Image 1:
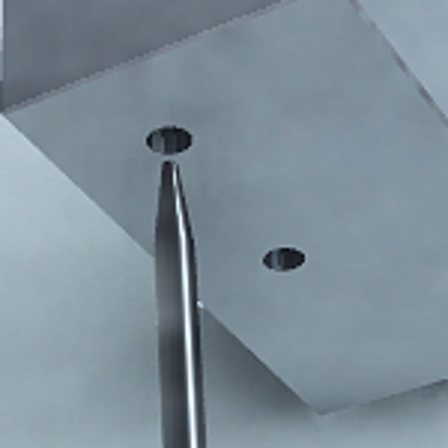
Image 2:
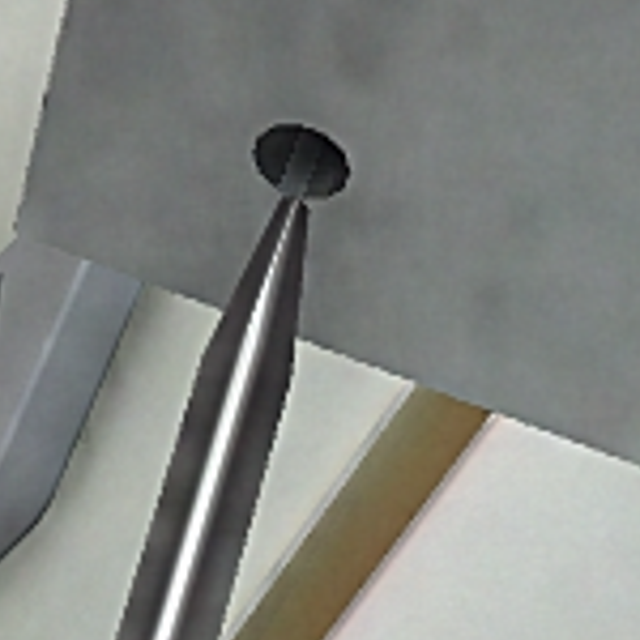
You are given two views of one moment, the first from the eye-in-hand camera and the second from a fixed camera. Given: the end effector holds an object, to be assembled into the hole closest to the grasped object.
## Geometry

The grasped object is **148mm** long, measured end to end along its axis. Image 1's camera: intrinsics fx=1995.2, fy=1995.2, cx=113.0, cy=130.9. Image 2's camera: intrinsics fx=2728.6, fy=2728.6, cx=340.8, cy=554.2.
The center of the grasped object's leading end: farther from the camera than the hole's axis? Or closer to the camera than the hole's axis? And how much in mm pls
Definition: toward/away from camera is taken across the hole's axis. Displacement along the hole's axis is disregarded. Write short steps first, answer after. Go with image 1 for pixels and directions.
Image 1: leading end at [169, 164], hole at [169, 140]
Image 2: leading end at [293, 209], hole at [301, 162]
Let g be the gap along the axis, d the offset away from image 1's camera, and s the offset to the right in image 1
s ≈ -0.1 mm
In image 1 it looks 2.8 mm out along the axis: 0.8 g + 0.61 d = 2.8
In image 2 it looks 0.5 mm across the axis (right is positive): 0.89 d + 0.46 s = 0.5
Solving: g = 3.0 mm, d = 0.6 mm
Final answer: 0.6 mm farther

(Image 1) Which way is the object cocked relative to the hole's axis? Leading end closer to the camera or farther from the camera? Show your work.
If it were straight, the object would be seen about 53° from end-on
It's seen about 57° from end-on
Its rear end leans 57 - 53 = 4° farther from the camera, so its leading end points closer to the camera
Final answer: closer

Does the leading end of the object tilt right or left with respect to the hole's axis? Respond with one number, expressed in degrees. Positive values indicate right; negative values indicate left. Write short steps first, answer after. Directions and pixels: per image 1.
Leading end at [169, 164]
30 mm back along its center line: [181, 400]
If it were straight, that would be at [178, 392]
The difference has a component of 3.4 px right
At about 9.43 px/mm, that's 3.4 / 9.43 = 0.4 mm
Its rear end leans asin(0.4 / 30) = 1° that way, so its leading end points left
Final answer: -1

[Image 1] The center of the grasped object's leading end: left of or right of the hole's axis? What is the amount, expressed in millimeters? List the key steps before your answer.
Leading end at [169, 164], hole at [169, 140]
Gap along the axis ≈ 3.1 mm
Pushed straight in, it lands at [168, 143]
Its miss has a component of 0.8 px left
Scale that way ≈ 8.65 px/mm
Offset = 0.8 / 8.65 = 0.1 mm
Final answer: 0.1 mm left
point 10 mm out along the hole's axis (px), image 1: [172, 211]
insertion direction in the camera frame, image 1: [-0.01, -0.79, 0.61]
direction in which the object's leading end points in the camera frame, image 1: [-0.03, -0.83, 0.56]
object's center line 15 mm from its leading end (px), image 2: [229, 426]
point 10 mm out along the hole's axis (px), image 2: [250, 295]
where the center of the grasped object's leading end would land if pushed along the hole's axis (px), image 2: [308, 169]
